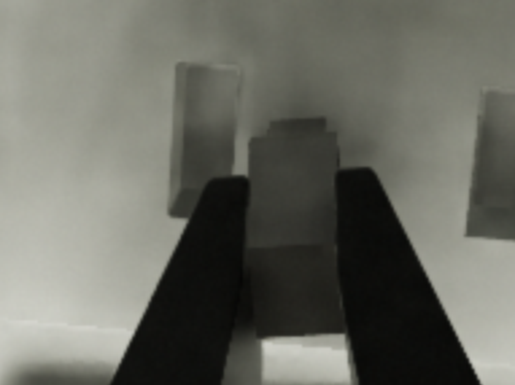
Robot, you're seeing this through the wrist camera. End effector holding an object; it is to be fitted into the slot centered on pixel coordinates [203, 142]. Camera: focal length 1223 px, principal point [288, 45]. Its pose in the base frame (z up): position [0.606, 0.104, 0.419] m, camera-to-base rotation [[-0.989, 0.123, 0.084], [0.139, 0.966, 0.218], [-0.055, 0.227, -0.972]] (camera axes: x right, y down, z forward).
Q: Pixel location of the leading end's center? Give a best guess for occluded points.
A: [304, 193]
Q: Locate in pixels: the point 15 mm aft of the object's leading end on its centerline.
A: [299, 245]
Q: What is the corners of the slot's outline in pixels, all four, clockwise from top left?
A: [176, 60], [240, 66], [230, 222], [167, 217]
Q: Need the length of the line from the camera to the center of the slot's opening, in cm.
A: 14.6 cm
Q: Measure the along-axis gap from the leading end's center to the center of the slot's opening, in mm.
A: 2.0
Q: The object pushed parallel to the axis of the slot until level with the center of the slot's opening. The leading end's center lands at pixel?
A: [304, 187]
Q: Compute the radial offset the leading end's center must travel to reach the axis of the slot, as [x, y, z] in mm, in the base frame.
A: [11.2, -7.0, 0.0]
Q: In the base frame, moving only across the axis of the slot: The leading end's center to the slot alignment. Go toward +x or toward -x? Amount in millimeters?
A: 11.2 mm +x
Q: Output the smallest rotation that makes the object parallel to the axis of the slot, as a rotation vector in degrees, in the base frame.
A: [2, 0, 0]
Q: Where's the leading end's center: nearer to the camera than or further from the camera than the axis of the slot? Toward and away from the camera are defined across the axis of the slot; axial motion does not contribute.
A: further
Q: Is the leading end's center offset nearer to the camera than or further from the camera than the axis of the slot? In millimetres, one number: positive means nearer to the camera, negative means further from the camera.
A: -2.3
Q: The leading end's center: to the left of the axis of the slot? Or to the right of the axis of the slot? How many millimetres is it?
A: 13.0 mm right
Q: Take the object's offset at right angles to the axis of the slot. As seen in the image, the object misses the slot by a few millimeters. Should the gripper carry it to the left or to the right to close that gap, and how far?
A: To the left, 13.0 mm
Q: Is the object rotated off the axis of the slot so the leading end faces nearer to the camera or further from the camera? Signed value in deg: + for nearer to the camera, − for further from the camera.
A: 1.5
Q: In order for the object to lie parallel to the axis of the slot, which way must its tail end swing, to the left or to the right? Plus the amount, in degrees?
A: 1.1° left
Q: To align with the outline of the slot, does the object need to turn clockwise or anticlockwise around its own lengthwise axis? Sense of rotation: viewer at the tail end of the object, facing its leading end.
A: clockwise
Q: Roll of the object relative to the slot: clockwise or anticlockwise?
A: anticlockwise
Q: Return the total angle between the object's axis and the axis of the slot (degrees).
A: 1.9
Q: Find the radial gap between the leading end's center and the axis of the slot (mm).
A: 13.2
